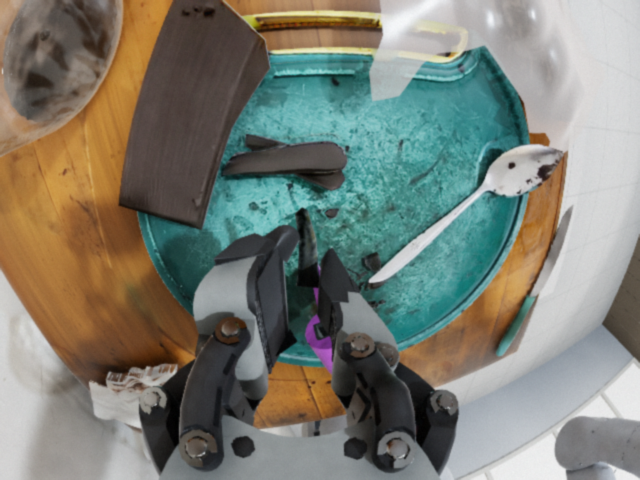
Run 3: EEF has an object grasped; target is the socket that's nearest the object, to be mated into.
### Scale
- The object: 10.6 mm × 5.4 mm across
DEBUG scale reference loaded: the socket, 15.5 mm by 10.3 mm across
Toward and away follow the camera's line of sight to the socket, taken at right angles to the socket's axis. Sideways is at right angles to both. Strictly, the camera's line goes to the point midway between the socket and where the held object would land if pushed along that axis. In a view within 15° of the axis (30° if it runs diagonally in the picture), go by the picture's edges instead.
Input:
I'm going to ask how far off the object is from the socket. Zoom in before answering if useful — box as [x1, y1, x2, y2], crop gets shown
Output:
[230, 190, 430, 390]
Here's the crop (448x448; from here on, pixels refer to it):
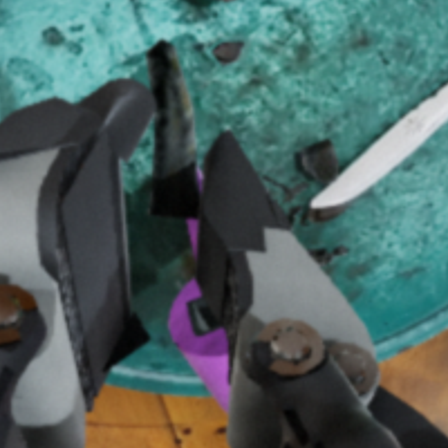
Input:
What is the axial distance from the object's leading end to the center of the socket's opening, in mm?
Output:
30.4 mm
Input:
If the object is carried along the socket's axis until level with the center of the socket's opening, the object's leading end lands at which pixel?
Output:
[227, 303]
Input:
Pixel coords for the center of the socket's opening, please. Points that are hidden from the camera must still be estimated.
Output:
[226, 305]
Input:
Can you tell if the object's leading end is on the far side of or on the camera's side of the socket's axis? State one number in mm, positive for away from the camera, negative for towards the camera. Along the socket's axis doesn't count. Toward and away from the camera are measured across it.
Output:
0.4
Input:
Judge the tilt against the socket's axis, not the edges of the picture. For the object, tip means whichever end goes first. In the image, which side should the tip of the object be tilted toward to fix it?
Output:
Right
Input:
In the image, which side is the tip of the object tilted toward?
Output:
Left
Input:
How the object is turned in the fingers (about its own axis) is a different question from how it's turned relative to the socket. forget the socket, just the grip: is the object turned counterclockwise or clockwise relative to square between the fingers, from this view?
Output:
clockwise
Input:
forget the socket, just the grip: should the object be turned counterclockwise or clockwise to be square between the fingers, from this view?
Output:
counterclockwise
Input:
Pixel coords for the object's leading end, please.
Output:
[174, 212]
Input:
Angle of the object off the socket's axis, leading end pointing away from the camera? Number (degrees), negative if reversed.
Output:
11
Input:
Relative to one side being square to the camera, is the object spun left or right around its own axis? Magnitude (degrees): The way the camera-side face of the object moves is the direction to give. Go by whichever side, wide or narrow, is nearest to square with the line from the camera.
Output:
left, 9 degrees
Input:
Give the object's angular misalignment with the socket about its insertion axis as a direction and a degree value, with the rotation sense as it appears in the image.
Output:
clockwise 16 deg
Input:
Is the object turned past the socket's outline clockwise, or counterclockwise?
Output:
clockwise
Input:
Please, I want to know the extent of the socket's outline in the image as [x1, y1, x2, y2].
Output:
[193, 278, 259, 330]
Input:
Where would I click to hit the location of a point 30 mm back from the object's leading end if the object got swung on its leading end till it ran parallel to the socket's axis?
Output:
[110, 95]
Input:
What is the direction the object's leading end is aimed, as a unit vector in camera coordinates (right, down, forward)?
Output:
[0.02, 0.82, 0.57]
